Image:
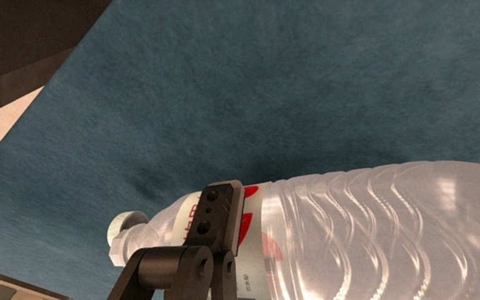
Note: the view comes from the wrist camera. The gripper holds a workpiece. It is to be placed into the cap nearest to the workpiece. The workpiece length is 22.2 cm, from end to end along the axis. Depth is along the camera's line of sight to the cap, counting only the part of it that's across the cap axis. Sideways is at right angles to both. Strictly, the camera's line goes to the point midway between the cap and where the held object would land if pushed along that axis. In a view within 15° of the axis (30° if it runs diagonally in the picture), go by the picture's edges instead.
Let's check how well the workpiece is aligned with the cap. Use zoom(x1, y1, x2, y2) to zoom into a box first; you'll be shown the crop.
zoom(40, 140, 200, 300)
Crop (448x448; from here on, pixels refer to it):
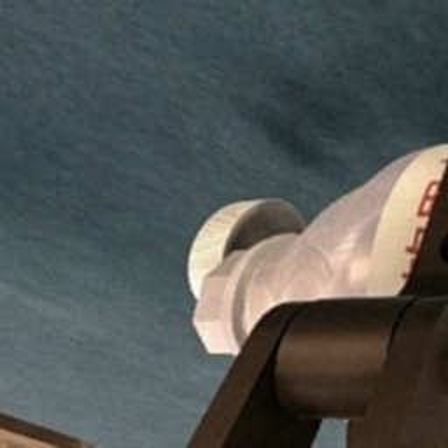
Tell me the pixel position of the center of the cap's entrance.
[268, 254]
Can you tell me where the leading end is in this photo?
[237, 301]
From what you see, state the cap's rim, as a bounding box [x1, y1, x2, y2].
[227, 205, 303, 306]
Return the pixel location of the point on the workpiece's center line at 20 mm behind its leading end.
[295, 298]
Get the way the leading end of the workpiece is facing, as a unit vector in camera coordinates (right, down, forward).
[-0.93, 0.18, 0.31]
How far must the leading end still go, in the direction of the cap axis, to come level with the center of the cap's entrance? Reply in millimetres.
2 mm
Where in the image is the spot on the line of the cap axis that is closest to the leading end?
[274, 254]
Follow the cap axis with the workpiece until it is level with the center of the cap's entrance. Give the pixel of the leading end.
[231, 301]
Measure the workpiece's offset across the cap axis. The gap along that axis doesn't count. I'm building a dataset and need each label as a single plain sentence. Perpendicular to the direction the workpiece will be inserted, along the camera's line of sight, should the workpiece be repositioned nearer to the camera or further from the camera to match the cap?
It should be repositioned further from the camera.
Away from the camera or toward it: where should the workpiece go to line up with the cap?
Away from it
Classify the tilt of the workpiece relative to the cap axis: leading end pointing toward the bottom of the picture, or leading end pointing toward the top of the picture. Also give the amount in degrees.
2° down
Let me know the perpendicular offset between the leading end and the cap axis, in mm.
16
